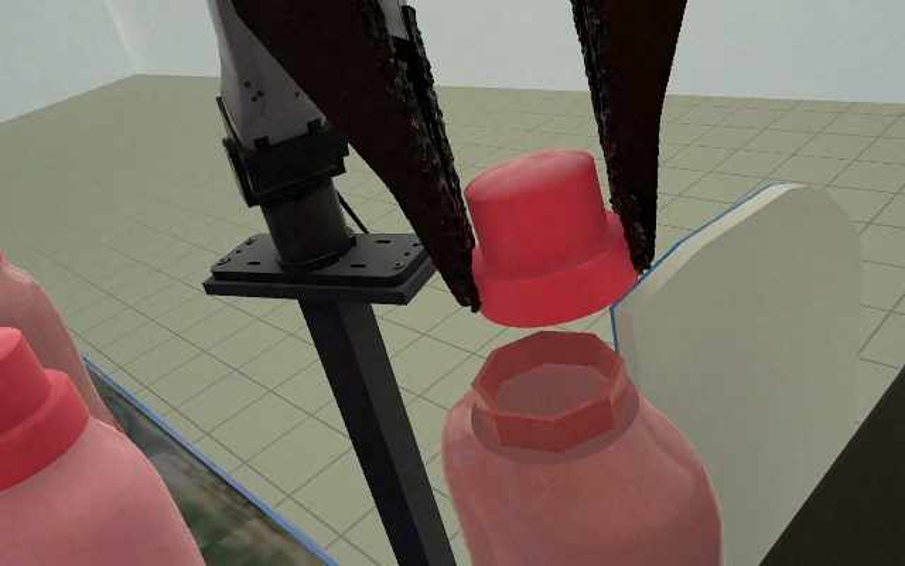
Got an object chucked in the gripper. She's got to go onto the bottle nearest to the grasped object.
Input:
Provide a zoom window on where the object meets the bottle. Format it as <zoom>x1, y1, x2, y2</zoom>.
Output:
<zoom>380, 80, 730, 430</zoom>
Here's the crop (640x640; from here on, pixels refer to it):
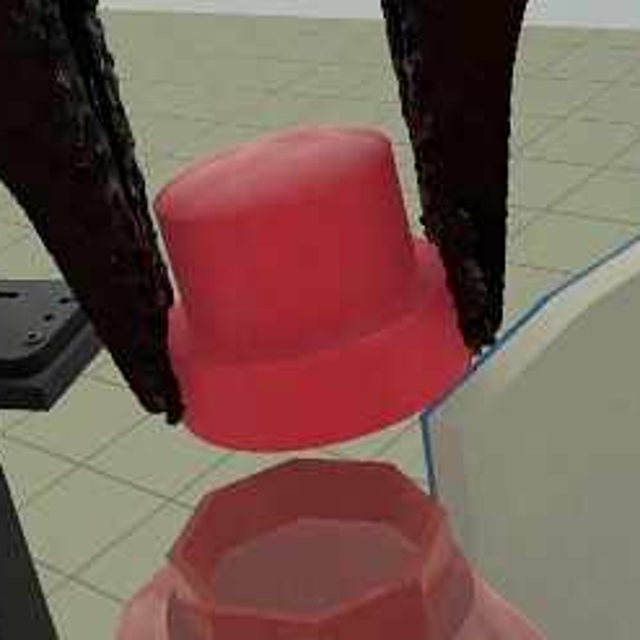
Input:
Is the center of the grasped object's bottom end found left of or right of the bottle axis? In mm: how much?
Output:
5.6 mm right
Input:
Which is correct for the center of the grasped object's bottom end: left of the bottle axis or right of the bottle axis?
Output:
right
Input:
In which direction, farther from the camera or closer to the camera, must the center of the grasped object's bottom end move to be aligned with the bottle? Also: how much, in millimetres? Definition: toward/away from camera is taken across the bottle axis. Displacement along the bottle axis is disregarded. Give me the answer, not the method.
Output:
23.4 mm closer
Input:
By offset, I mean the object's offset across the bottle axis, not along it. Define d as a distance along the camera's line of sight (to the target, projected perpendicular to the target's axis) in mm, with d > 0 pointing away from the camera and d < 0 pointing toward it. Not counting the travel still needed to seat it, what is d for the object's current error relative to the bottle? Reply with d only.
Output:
23.4
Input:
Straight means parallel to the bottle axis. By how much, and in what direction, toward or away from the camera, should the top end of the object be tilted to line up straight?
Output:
4° toward the camera
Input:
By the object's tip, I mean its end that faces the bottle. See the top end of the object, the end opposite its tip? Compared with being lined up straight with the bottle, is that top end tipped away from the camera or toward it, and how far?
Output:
Away from the camera, 4 degrees.
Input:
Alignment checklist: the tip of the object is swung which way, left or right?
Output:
right
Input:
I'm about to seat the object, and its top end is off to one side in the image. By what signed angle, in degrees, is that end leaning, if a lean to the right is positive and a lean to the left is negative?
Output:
-4°
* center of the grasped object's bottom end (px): (322, 372)
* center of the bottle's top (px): (304, 532)
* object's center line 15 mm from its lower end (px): (293, 260)
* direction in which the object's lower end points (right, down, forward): [0.29, 0.87, 0.40]
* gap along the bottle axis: 5.9 mm
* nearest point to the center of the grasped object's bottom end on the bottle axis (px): (295, 488)
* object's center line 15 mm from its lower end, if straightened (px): (302, 262)
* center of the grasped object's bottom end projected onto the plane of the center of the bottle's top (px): (330, 413)
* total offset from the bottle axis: 24.1 mm
